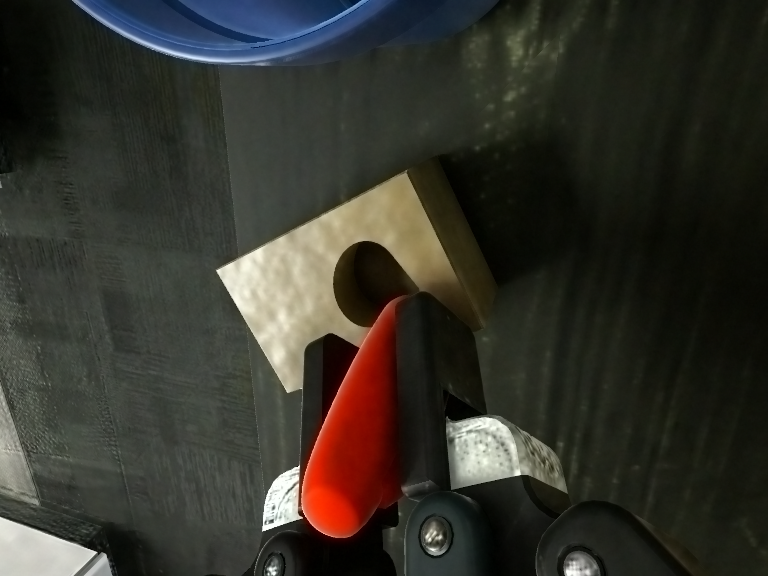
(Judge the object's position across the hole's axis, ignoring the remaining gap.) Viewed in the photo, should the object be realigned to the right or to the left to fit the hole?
Left
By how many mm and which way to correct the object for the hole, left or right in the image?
13.4 mm left
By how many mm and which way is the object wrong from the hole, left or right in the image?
13.4 mm right
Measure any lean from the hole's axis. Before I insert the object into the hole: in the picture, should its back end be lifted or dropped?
Lifted
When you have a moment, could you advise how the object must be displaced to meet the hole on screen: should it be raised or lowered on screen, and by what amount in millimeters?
Raised, 8.1 mm
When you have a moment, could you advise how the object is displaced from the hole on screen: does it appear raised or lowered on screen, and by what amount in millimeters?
Lowered, 8.1 mm
